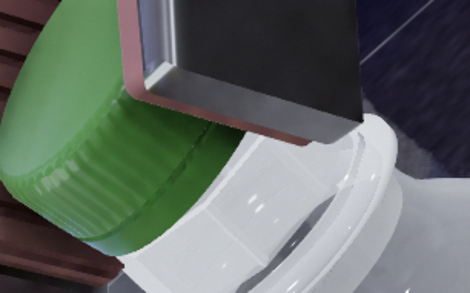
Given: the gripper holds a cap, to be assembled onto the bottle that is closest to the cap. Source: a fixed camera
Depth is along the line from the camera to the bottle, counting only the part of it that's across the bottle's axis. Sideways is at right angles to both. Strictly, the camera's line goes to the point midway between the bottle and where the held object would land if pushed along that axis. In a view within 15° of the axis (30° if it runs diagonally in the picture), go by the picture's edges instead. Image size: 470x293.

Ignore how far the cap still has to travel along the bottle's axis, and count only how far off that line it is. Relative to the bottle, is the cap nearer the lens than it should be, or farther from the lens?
Nearer
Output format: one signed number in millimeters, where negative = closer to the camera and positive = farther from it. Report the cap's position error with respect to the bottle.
-5.7
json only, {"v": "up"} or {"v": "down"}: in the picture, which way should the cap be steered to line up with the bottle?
{"v": "down"}
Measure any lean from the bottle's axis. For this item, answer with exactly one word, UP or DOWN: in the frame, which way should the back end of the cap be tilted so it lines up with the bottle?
UP
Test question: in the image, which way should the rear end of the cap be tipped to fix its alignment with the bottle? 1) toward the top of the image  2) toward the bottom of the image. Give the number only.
1
